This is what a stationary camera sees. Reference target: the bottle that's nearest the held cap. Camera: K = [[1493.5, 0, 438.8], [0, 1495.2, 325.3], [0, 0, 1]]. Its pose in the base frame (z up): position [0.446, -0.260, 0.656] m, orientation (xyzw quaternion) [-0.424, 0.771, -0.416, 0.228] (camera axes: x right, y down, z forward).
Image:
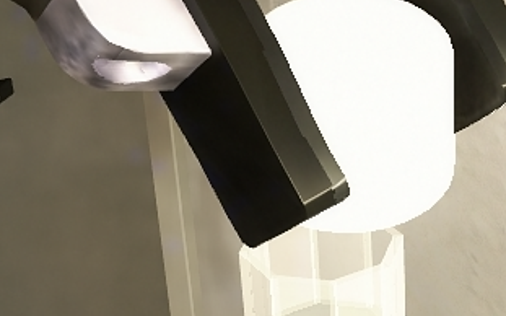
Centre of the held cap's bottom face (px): (350, 164)
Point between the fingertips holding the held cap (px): (397, 167)
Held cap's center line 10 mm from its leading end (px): (348, 106)
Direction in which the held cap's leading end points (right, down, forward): [-0.02, 0.71, 0.71]

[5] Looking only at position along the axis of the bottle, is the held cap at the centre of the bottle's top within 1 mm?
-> No
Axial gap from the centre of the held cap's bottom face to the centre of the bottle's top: 12.8 mm
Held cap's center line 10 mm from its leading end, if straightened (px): (347, 99)
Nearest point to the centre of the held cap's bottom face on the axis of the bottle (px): (317, 163)
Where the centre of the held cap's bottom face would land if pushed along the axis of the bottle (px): (353, 244)

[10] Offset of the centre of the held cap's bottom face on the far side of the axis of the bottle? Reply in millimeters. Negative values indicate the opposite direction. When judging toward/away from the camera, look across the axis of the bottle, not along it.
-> -0.6

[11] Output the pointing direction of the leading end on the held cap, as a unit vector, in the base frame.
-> [0.18, -0.10, -0.98]

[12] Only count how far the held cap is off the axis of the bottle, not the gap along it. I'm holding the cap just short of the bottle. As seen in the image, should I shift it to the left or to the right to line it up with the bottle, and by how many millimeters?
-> To the left, 4.6 mm

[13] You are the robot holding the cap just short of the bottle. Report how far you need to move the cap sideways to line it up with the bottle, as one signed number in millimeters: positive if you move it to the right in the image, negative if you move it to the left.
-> -4.6 mm

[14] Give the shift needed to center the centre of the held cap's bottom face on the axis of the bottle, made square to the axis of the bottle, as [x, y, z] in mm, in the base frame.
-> [2.7, 3.8, 0.0]

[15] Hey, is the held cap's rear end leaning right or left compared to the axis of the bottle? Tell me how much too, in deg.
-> 0°

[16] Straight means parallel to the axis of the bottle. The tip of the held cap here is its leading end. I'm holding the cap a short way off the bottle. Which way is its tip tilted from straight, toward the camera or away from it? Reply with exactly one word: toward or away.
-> away

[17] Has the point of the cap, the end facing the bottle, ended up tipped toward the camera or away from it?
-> Away from it

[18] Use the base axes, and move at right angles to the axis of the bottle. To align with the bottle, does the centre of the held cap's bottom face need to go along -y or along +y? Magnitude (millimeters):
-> 3.8 mm +y

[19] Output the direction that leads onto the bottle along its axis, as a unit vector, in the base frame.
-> [0.00, 0.00, -1.00]

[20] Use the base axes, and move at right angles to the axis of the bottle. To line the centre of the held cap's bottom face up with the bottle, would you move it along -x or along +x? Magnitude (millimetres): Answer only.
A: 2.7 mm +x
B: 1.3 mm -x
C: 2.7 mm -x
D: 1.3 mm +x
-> A
